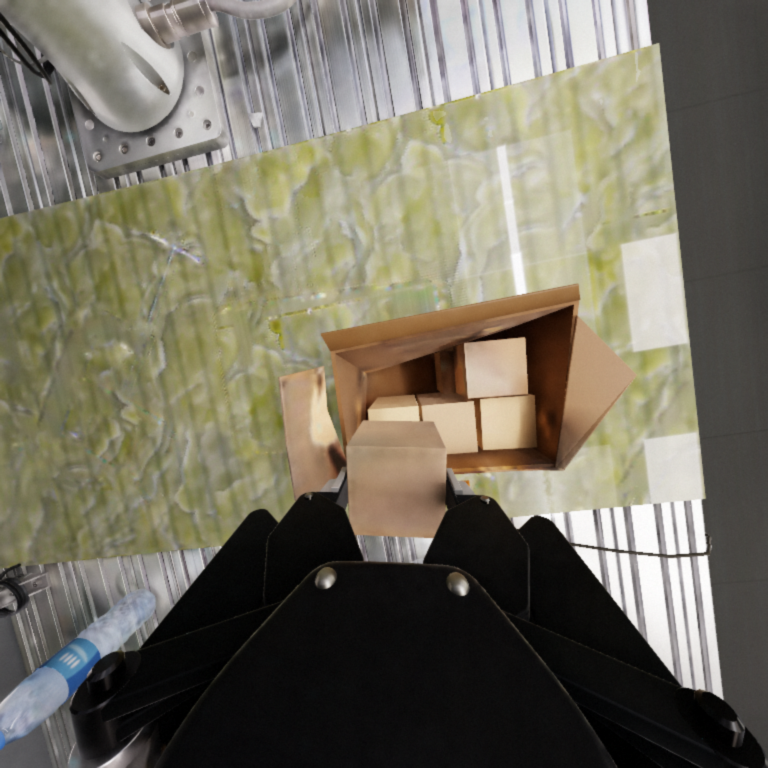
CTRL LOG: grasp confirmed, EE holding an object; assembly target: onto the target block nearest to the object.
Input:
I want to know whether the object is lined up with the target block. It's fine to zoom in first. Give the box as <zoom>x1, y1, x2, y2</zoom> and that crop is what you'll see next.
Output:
<zoom>330, 350, 510, 530</zoom>
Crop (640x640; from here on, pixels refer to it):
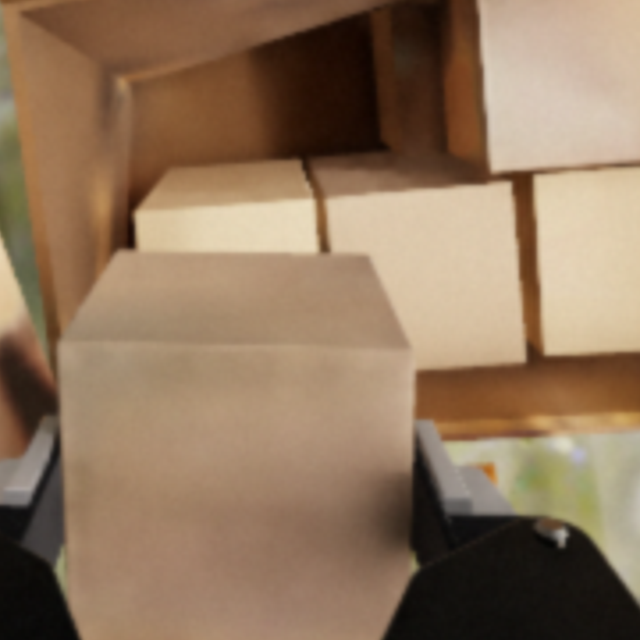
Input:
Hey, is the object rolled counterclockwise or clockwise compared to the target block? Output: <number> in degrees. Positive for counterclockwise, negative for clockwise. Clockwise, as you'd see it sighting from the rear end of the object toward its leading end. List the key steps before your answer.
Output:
Across its leading end, its midline runs from (118, 367) to (370, 372)
Matched to the target block, that would run from (119, 376) to (370, 363)
So it's rolled about 4° clockwise
So: -4
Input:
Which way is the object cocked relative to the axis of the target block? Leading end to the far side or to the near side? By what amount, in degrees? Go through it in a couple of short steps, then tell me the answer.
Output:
If it were straight, the object would be seen about 20° from end-on
It's seen about 24° from end-on
Its rear end leans 24 - 20 = 4° to the far side, so its leading end points to the near side
So: 4° to the near side
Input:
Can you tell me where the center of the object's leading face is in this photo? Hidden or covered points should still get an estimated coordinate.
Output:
(243, 369)
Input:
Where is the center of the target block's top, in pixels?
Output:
(230, 295)
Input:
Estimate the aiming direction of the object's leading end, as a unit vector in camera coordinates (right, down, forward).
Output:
[0.06, -0.14, 0.99]
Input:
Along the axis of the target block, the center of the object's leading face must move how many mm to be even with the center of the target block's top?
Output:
Can't tell exactly from this far: roughly 51 to 79 mm. A closer look would help.
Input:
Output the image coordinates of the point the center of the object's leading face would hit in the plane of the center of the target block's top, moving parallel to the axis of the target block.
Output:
(247, 289)
